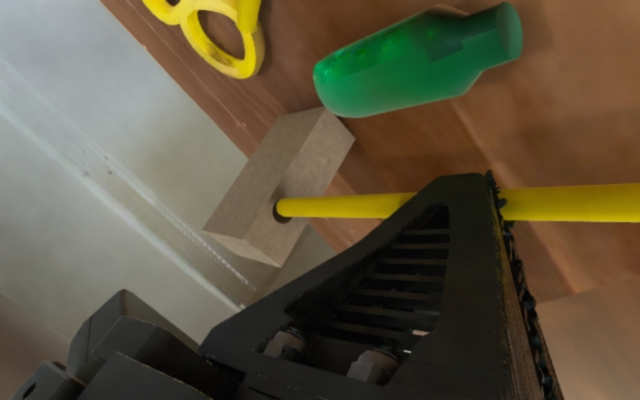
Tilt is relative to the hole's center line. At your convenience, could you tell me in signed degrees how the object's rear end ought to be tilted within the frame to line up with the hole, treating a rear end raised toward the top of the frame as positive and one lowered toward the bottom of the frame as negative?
-3°
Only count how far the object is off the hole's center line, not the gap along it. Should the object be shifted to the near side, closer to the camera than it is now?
No
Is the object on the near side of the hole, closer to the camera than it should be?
Yes
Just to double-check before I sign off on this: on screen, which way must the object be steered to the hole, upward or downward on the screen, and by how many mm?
Downward, 1.7 mm
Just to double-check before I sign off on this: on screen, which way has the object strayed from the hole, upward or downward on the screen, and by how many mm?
Upward, 1.7 mm
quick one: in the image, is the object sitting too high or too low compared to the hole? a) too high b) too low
a
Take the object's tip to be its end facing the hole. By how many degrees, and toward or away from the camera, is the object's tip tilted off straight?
3 degrees, toward the camera.
